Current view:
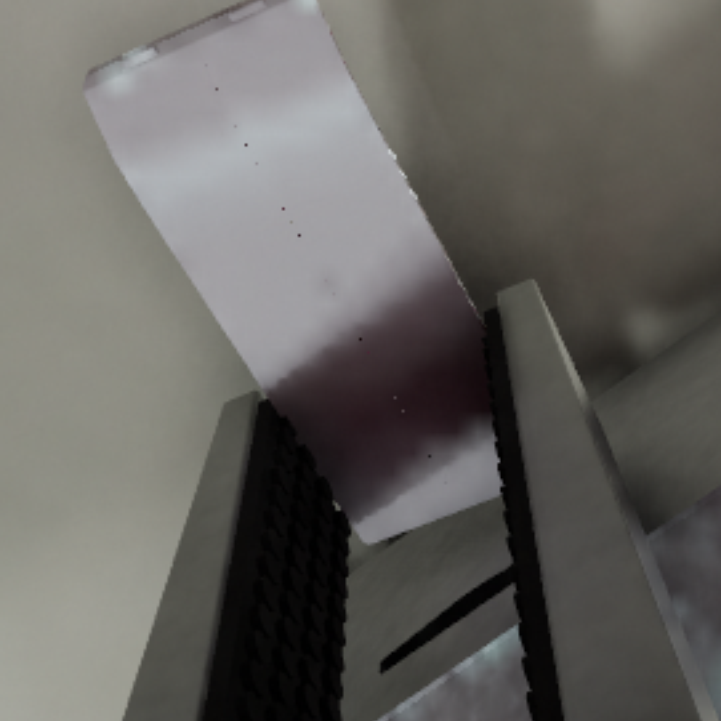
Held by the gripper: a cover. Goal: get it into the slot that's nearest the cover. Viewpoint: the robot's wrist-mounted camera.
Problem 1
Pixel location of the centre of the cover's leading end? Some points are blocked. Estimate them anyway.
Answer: [461, 503]
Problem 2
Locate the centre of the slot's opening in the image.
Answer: [469, 602]
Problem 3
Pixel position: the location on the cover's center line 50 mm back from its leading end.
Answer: [279, 187]
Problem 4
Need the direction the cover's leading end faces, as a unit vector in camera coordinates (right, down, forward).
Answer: [0.41, 0.79, 0.46]
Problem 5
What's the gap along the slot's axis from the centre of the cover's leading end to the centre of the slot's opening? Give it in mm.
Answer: 4.1 mm
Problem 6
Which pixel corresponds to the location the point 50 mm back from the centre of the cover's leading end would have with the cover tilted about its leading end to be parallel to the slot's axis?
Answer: [189, 193]
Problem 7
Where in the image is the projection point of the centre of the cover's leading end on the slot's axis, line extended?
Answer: [446, 576]
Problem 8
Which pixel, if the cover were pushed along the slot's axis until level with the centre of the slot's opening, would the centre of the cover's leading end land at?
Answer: [482, 528]
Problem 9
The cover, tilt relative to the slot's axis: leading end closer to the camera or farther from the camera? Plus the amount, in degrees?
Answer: Farther, 21°
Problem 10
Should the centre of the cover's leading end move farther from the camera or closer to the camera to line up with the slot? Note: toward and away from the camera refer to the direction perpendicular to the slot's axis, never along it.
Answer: Closer
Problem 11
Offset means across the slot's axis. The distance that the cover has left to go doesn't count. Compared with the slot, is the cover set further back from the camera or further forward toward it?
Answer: Further back
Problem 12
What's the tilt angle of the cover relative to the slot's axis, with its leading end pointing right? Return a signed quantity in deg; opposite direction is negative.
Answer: -8
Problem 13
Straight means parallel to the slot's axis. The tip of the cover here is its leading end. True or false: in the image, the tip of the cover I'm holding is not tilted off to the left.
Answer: False
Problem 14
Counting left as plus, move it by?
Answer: 6.8 mm
